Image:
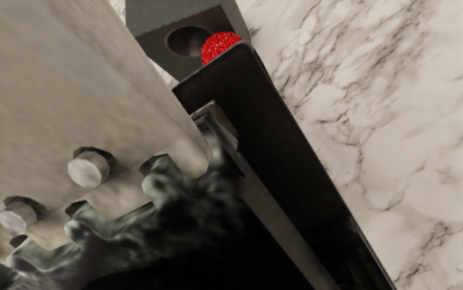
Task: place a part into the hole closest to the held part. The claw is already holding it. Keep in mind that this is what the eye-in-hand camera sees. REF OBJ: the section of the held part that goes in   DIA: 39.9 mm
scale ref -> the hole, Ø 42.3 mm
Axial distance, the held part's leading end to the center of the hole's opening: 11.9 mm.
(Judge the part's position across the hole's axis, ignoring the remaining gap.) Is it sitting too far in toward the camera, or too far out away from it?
Too far in toward the camera

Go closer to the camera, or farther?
Farther.

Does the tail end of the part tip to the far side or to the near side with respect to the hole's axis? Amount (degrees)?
near side, 18°

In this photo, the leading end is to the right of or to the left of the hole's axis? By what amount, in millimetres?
right, 27 mm

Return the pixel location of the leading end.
(222, 50)

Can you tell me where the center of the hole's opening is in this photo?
(191, 42)

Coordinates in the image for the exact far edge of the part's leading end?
(223, 66)

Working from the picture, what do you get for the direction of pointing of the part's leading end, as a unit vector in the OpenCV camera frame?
[-0.20, -0.83, 0.51]

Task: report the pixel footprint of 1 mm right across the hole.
1.1

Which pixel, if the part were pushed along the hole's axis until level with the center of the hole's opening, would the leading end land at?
(220, 38)
